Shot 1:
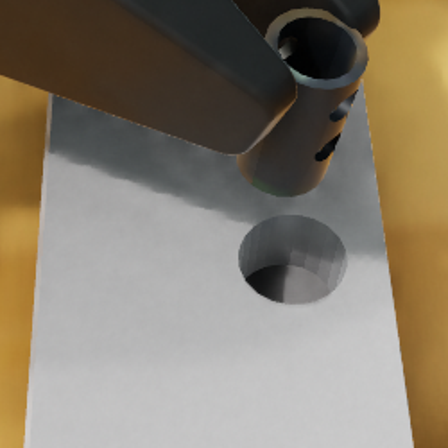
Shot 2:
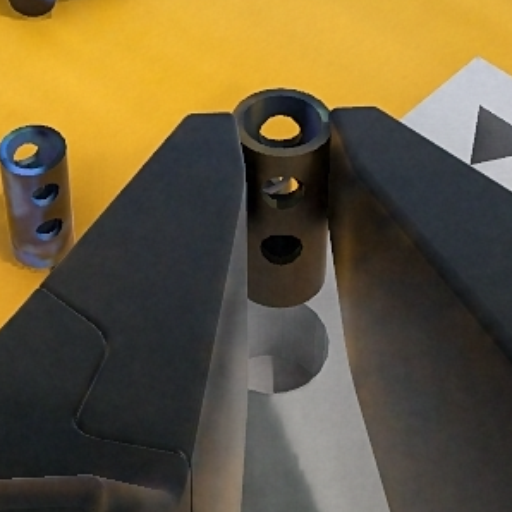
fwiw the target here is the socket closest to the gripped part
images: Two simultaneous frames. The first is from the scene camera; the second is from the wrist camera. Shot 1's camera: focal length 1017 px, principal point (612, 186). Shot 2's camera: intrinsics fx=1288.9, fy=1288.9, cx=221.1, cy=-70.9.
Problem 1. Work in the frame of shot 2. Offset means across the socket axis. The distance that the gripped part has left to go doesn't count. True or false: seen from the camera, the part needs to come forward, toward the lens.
False
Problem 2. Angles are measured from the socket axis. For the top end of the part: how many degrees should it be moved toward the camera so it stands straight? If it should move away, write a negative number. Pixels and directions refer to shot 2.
+6°
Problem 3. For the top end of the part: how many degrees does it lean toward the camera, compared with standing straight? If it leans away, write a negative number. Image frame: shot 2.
-6°
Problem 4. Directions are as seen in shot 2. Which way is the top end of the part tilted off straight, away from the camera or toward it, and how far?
Away from the camera, 6 degrees
